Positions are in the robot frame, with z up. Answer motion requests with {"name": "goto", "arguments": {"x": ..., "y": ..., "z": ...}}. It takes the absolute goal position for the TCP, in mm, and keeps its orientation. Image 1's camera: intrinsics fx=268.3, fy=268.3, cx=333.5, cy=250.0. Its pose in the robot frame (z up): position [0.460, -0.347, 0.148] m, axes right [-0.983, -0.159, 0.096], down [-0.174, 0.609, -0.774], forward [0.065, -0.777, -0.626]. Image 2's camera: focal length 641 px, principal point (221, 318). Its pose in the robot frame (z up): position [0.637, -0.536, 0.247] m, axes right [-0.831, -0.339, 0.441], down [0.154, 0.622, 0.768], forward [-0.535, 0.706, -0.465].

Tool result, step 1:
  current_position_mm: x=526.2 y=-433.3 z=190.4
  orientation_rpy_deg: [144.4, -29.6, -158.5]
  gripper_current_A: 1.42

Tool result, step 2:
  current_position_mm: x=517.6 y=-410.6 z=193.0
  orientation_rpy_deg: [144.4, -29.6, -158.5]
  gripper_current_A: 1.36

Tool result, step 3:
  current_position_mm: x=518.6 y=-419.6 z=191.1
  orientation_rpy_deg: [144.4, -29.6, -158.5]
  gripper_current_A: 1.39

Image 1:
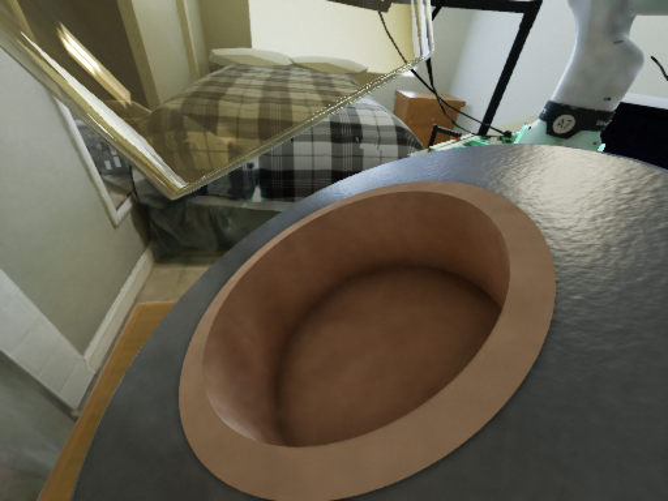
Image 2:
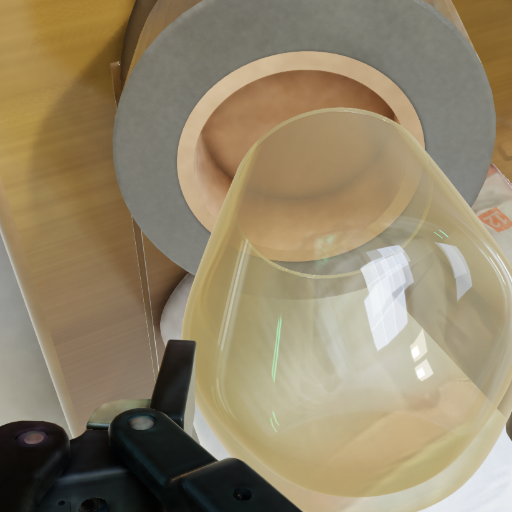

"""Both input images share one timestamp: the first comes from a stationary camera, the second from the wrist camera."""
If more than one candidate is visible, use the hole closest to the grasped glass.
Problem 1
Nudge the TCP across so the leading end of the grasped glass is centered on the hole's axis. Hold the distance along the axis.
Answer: {"name": "goto", "arguments": {"x": 521.9, "y": -404.5, "z": 189.1}}
